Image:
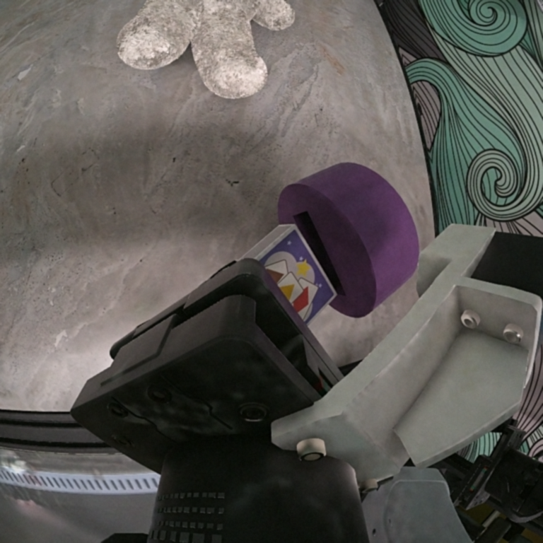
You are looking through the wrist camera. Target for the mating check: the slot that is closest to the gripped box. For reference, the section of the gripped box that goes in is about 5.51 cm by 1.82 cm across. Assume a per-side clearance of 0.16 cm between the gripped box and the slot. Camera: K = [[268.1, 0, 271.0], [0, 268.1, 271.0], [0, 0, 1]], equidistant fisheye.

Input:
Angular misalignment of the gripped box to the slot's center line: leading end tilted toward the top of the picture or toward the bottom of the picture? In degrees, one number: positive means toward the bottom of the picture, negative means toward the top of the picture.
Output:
-11

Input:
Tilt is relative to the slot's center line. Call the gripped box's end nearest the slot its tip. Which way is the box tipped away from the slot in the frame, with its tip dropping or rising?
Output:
rising

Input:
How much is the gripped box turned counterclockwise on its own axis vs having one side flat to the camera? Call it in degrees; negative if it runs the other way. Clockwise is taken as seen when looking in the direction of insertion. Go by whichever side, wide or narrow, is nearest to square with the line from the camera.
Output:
-28

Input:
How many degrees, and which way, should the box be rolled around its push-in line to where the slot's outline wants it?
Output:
9° counterclockwise.

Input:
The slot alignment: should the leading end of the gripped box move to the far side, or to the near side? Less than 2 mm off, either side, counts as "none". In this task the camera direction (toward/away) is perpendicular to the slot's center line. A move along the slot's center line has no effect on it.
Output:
none
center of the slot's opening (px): [319, 255]
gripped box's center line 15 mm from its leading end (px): [293, 275]
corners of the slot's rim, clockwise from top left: [292, 215], [307, 210], [346, 296], [329, 292]
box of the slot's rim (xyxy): [292, 210, 346, 296]
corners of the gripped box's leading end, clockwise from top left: [279, 224], [295, 223], [338, 294], [321, 289]
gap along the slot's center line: 7.3 mm
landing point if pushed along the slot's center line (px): [319, 254]
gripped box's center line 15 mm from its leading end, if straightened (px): [290, 271]
